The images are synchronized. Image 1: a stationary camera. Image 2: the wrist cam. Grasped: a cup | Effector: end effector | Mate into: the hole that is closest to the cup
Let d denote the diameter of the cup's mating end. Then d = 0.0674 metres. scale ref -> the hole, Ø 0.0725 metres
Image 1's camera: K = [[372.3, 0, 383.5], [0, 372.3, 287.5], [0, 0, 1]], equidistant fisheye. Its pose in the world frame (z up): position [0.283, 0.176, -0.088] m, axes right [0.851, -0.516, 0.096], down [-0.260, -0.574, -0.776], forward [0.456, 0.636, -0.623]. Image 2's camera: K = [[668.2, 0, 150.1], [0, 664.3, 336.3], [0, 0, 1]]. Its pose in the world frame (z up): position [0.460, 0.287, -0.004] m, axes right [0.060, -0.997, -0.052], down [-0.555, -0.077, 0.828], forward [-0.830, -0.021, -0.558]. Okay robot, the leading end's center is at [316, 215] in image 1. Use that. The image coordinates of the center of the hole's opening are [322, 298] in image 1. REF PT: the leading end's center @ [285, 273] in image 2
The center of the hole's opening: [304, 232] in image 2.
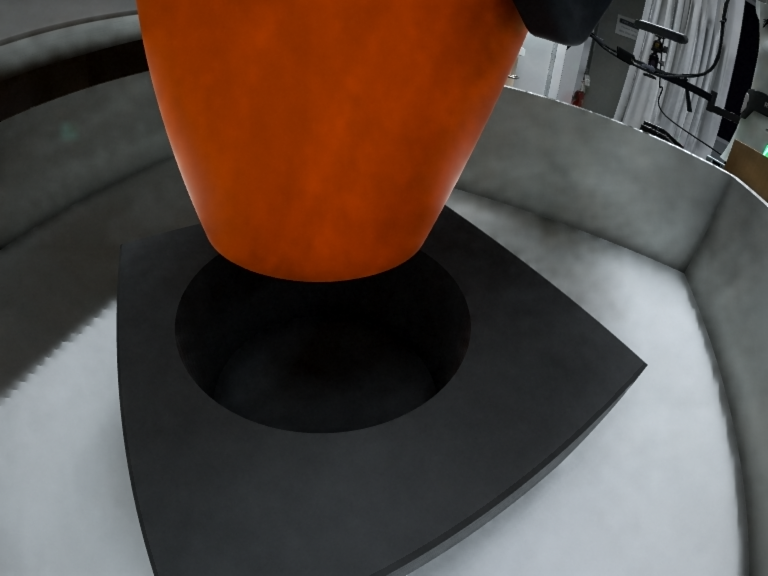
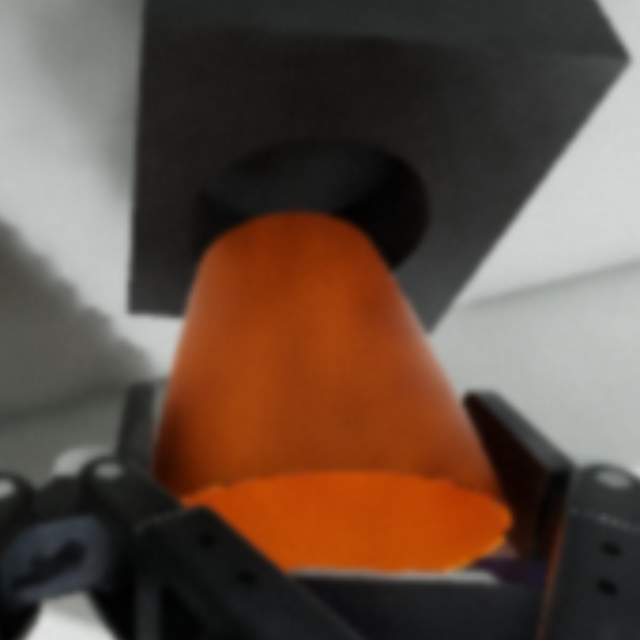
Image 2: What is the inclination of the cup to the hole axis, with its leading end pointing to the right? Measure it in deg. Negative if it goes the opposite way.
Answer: -2

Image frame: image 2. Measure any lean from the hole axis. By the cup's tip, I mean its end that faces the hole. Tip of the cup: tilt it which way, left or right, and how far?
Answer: 2° to the right

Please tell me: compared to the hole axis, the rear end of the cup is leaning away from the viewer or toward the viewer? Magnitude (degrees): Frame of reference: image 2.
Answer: 1 deg toward

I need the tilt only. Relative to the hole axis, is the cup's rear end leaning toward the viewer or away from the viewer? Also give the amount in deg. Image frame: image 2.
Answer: 1 deg toward

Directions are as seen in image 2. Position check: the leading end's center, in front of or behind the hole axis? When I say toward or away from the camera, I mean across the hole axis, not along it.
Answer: In front

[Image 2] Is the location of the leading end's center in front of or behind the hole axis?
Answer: In front
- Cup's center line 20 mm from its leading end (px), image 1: [321, 131]
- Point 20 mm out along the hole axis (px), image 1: [322, 226]
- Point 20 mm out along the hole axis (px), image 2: [309, 283]
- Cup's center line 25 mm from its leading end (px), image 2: [293, 343]
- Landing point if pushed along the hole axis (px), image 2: [281, 226]
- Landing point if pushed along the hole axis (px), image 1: [316, 279]
